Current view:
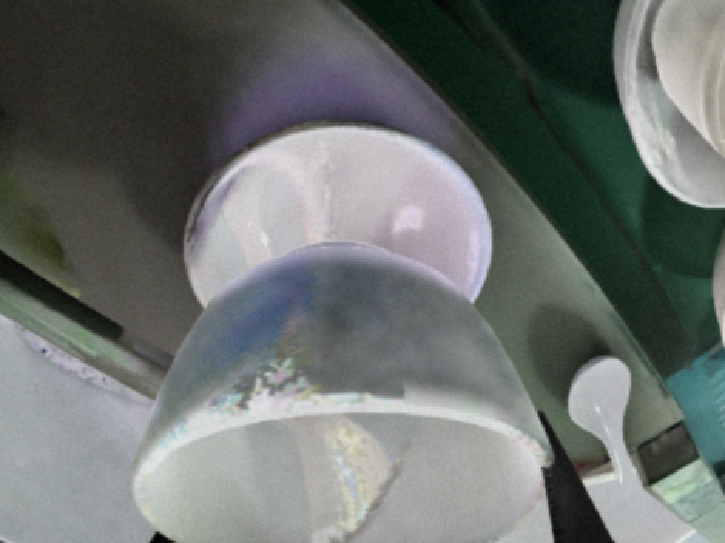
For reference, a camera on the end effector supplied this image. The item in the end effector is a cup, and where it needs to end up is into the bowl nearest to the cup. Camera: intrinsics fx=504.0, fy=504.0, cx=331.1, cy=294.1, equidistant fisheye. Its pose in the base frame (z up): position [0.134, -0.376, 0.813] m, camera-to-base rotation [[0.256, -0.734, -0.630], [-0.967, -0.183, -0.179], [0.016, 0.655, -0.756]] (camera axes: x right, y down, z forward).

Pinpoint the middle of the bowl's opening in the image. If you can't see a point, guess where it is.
(339, 269)

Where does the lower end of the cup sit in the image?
(336, 313)

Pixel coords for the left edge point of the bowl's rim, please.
(194, 275)

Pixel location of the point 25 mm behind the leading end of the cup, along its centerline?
(340, 403)

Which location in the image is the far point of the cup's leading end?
(339, 371)

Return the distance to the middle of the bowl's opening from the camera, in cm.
14.2 cm

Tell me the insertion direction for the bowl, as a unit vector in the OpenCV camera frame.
[-0.02, -0.65, 0.76]

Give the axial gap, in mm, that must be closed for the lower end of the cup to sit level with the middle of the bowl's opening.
28 mm

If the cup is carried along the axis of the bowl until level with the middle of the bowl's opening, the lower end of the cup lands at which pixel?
(334, 242)

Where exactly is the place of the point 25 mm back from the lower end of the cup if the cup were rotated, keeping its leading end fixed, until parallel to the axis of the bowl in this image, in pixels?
(339, 401)

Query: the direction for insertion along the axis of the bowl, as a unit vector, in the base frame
[0.00, 0.00, -1.00]

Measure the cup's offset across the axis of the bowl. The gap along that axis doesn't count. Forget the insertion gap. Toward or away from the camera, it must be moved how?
Away from the camera

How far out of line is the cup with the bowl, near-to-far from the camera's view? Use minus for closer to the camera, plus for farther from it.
-9 mm

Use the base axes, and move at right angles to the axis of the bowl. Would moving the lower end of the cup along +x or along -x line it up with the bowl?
-x

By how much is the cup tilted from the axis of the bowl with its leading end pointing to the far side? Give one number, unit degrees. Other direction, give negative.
-1.3

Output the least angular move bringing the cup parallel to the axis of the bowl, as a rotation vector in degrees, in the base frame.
[-1, 1, 0]

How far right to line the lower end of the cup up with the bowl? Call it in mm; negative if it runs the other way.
1

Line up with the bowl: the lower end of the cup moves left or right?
right

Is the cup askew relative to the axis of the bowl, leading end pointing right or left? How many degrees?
left, 0.3°

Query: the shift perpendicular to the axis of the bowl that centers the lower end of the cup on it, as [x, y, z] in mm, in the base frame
[-8.6, -3.8, 0.0]

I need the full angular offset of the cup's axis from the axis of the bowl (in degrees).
1.4°
